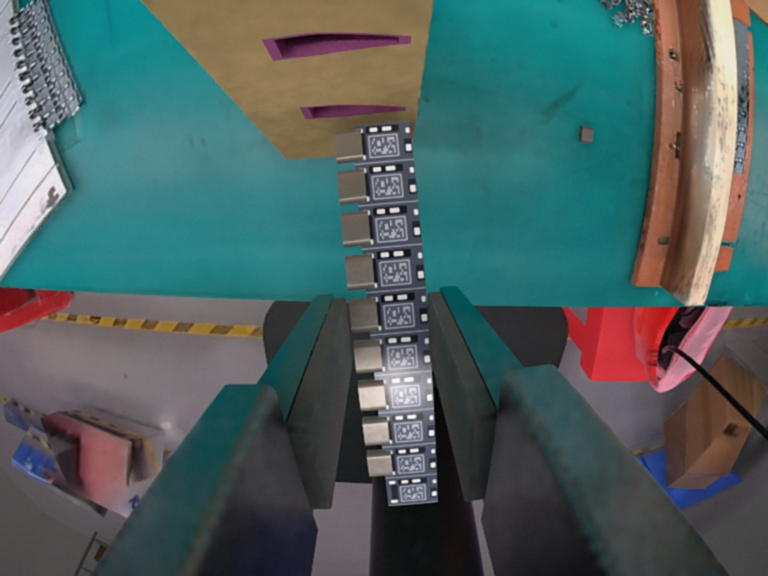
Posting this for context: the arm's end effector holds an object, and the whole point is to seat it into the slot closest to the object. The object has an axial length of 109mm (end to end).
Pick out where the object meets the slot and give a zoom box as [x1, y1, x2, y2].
[130, 50, 540, 460]
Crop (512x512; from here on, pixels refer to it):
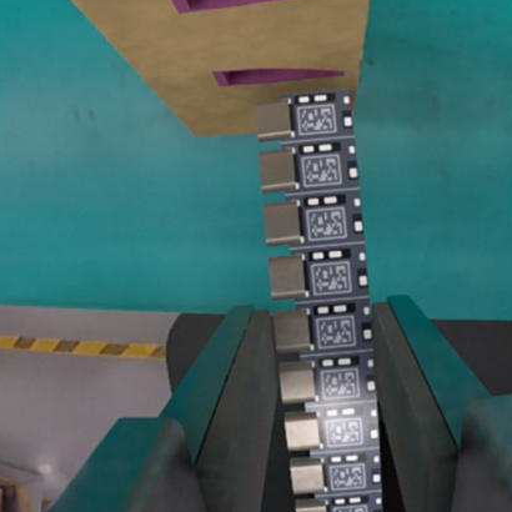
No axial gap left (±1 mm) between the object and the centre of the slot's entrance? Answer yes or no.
No
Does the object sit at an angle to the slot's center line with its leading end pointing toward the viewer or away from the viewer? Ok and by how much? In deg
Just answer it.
Toward, 3 deg
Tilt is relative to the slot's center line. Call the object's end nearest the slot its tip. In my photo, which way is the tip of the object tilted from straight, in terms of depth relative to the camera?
Toward the camera
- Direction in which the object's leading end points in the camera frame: [-0.10, -0.99, -0.08]
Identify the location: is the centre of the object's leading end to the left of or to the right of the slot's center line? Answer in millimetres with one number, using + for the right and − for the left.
5
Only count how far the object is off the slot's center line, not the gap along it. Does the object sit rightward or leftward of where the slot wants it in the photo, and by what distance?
Rightward, 5 mm
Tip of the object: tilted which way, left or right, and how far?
5° to the left
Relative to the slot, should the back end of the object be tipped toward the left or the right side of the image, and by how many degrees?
Toward the left side, 5 degrees
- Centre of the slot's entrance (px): (279, 75)
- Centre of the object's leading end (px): (302, 92)
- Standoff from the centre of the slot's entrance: 5 mm
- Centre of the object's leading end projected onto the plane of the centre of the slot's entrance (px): (302, 73)
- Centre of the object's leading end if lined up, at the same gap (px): (278, 94)
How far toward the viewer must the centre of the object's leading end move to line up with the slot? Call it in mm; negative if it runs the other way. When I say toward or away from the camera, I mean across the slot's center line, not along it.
-1
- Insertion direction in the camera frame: [-0.01, -1.00, -0.03]
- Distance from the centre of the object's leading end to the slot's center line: 5 mm
